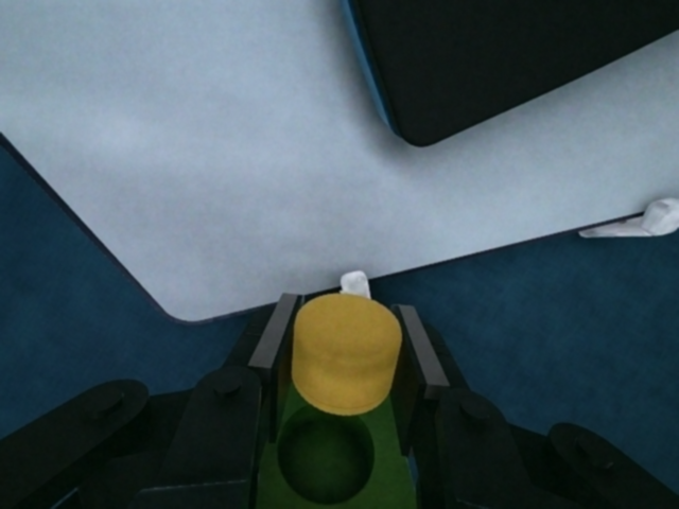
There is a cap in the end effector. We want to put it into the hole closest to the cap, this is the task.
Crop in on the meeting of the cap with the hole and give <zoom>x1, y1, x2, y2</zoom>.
<zoom>200, 179, 530, 509</zoom>
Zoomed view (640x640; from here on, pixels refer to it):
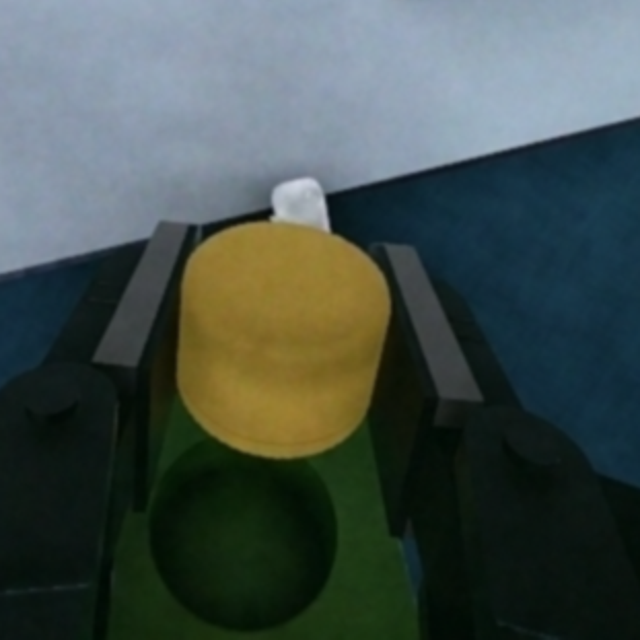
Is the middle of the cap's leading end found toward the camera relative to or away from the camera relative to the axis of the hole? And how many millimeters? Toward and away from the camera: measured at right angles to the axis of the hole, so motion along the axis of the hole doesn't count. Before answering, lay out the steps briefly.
Leading end at (274, 369), hole at (244, 516)
Gap along the axis ≈ 33.1 mm
Pushed straight in, it lands at (250, 498)
Its miss has a component of 19.0 px away from the camera
Scale that way ≈ 5.56 px/mm
Offset = 19.0 / 5.56 = 3.4 mm
Final answer: away, 3.4 mm
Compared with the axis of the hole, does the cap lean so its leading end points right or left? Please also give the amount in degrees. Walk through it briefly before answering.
Leading end at (274, 369)
10 mm back along its center line: (281, 321)
If it were straight, that would be at (283, 321)
The difference has a component of 1.9 px left
At about 6.65 px/mm, that's 1.9 / 6.65 = 0.3 mm
Its rear end leans asin(0.3 / 10) = 2° that way, so its leading end points right
Final answer: right, 2°
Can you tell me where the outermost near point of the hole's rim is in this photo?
(223, 628)
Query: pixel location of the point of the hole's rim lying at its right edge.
(337, 539)
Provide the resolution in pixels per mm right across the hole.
5.6
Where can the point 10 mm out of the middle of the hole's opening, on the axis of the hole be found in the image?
(251, 481)
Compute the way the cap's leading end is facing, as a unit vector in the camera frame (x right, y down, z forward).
[-0.10, 0.90, 0.43]
